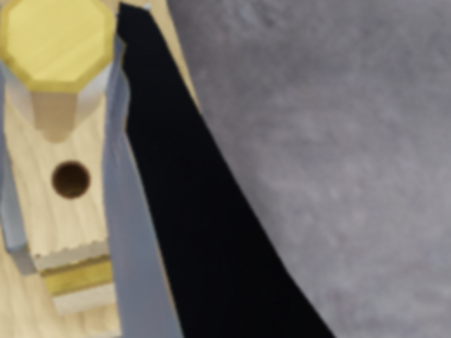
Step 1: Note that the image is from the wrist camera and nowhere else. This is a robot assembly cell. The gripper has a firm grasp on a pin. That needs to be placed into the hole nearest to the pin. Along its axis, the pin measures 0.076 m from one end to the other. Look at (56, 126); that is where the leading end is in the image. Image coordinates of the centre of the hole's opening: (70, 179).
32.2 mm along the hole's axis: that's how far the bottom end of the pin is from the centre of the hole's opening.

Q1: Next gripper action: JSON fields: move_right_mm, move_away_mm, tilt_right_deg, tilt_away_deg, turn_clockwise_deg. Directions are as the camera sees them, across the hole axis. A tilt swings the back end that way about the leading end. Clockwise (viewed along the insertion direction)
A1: {"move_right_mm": 0.0, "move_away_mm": 0.3, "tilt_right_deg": -2, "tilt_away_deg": 13, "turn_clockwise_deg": 0}
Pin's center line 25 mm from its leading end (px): (56, 105)
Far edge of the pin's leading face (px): (51, 109)
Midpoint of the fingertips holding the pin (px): (57, 34)
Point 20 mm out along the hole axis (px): (62, 147)
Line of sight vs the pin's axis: 7°
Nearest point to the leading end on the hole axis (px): (55, 124)
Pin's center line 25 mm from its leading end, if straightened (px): (40, 70)
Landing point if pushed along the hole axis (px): (71, 180)
